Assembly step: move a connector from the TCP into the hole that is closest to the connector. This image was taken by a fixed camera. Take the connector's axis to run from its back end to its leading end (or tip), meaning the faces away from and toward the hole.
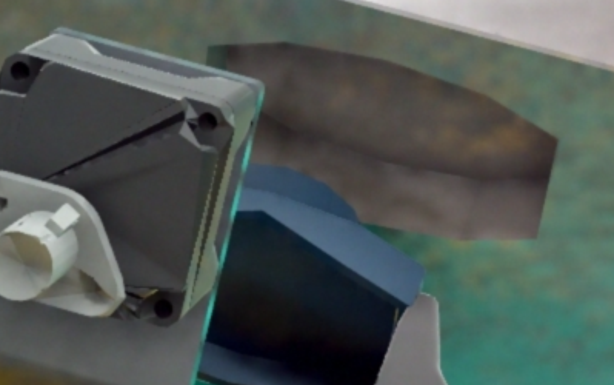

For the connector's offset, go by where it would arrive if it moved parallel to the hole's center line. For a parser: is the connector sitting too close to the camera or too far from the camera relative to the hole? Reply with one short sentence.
It is too far from the camera.

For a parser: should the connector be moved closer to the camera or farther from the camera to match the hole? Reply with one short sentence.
It should be moved closer to the camera.

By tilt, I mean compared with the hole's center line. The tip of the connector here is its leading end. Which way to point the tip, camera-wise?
Toward the camera.

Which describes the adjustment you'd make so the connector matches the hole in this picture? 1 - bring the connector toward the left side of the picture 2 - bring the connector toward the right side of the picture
2

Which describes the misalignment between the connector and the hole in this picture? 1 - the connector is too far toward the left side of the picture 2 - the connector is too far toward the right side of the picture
1
